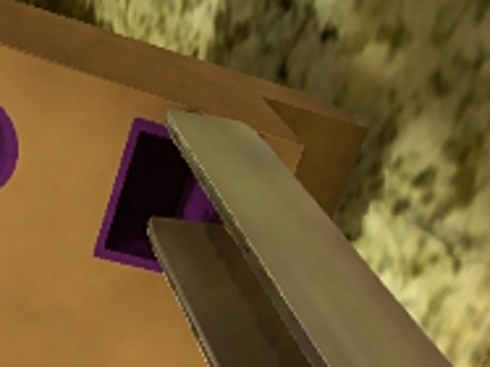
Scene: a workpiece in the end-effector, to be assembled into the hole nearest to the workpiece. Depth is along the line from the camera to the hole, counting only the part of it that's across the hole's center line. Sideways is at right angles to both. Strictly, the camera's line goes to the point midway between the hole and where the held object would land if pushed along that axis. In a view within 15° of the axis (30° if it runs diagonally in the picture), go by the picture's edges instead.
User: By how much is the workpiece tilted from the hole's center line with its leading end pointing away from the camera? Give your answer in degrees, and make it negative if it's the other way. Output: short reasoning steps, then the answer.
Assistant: Leading end at (194, 175)
50 mm back along its center line: (266, 286)
If it were straight, that would be at (265, 287)
The difference has a component of 0.6 px closer to the camera
At about 5.27 px/mm, that's 0.6 / 5.27 = 0.1 mm
Its back end leans asin(0.1 / 50) = 0° that way
Answer: 0
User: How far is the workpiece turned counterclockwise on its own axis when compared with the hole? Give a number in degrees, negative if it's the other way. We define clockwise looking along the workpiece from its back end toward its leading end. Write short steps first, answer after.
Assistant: Across its leading end, its midline runs from (155, 169) to (233, 180)
Matched to the hole, that would run from (156, 163) to (231, 186)
So it's rolled about 8° counterclockwise
Answer: 8
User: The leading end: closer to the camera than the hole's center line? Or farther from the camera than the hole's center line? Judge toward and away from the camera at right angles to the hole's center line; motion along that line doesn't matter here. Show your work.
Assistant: Leading end at (194, 175), hole at (167, 203)
Gap along the axis ≈ 4.1 mm
Pushed straight in, it lands at (190, 167)
Its miss has a component of 20.2 px closer to the camera
Scale that way ≈ 4.64 px/mm
Offset = 20.2 / 4.64 = 4.4 mm
Answer: closer
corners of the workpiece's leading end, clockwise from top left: (164, 107), (245, 121), (221, 236), (145, 227)
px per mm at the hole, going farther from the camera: 4.6
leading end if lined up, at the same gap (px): (171, 211)
